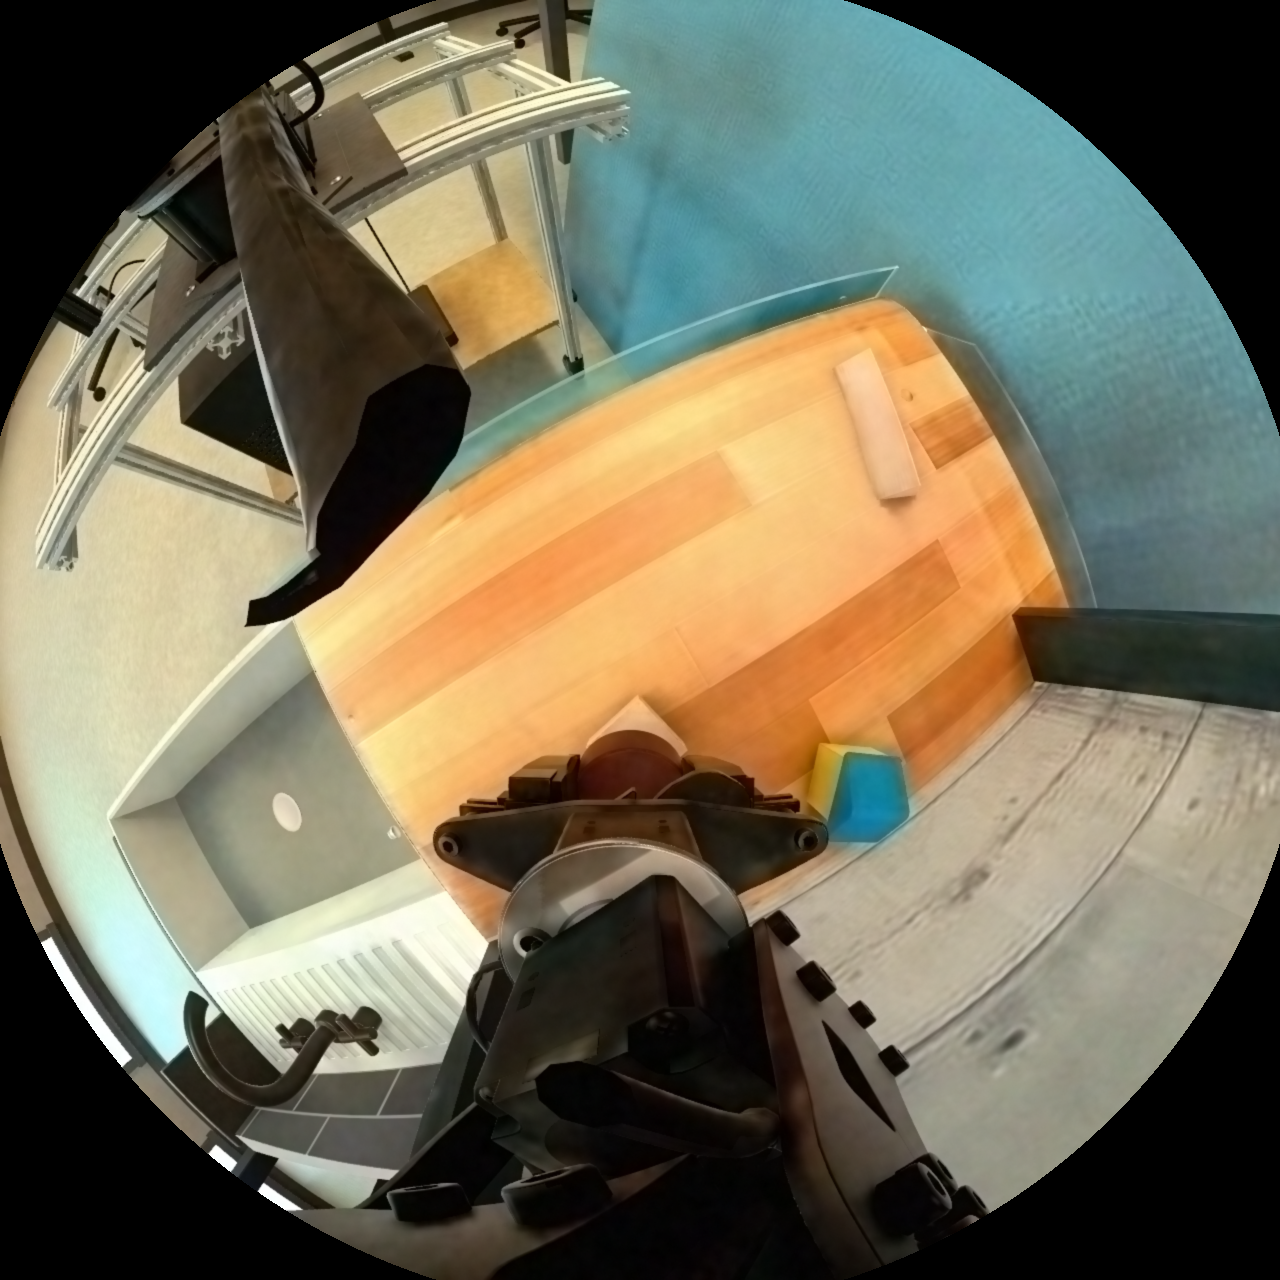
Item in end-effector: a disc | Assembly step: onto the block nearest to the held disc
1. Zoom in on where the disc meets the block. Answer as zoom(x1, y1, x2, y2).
zoom(540, 670, 760, 890)
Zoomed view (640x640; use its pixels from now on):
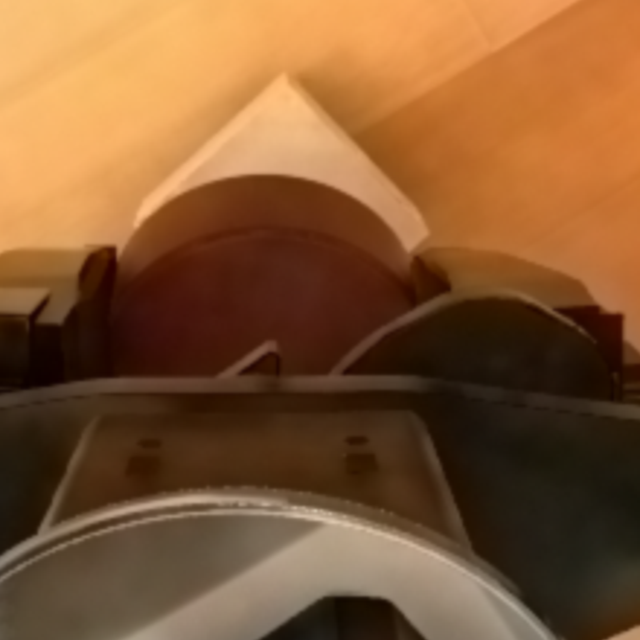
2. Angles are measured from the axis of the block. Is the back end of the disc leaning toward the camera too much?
No
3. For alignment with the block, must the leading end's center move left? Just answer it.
no
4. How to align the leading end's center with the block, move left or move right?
right
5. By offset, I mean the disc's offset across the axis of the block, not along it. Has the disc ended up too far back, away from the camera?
Yes
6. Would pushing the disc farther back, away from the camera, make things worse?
Yes
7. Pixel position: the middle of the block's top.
(282,231)
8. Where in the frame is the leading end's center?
(264,299)
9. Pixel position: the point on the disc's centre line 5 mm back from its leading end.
(264,321)
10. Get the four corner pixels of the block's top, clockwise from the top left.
(130,225), (288,81), (433,234), (276,372)
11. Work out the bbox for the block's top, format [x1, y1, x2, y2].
[130, 81, 433, 372]
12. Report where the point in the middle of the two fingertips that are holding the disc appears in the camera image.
(266,336)
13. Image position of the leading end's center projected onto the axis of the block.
(284,248)
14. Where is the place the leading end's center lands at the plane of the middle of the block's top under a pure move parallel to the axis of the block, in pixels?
(263,279)
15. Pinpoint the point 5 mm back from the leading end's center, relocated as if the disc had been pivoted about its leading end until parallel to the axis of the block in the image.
(264,310)
